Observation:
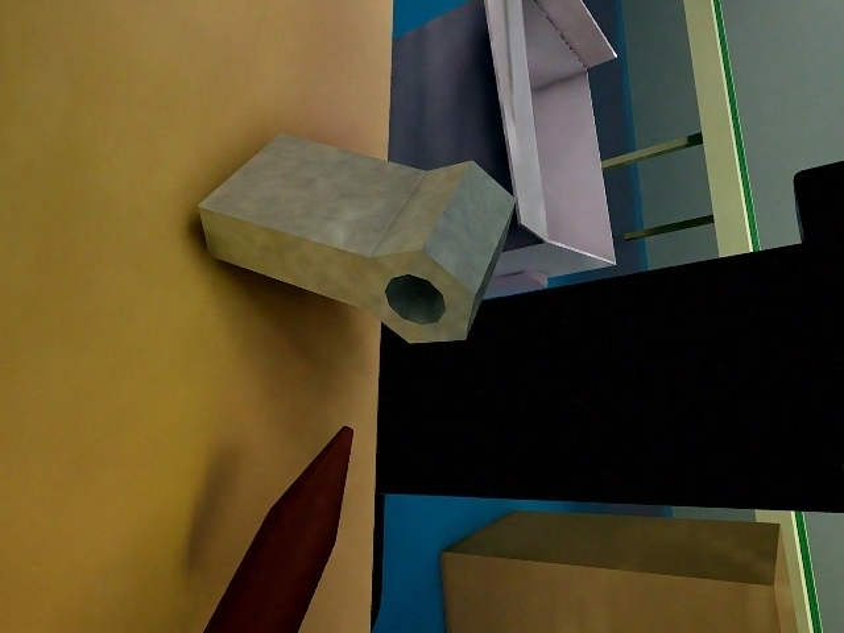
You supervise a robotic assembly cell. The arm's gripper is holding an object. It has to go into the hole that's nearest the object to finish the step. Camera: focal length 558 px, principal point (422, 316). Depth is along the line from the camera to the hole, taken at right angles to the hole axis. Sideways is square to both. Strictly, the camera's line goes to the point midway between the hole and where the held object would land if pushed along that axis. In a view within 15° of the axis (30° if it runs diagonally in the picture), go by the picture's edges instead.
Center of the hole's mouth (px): (415, 300)
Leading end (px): (347, 430)
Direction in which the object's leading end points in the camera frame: [0.27, -0.62, 0.74]
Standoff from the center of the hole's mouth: 29.5 mm
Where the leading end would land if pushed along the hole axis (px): (413, 306)
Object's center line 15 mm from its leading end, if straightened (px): (300, 518)
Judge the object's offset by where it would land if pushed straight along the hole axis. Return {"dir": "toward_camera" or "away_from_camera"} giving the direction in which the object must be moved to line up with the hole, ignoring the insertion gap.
{"dir": "toward_camera"}
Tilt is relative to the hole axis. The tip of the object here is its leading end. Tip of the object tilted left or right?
Left
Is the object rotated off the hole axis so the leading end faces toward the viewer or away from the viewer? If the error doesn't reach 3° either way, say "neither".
Away
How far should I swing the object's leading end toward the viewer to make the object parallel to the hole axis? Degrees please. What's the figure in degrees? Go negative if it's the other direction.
+5
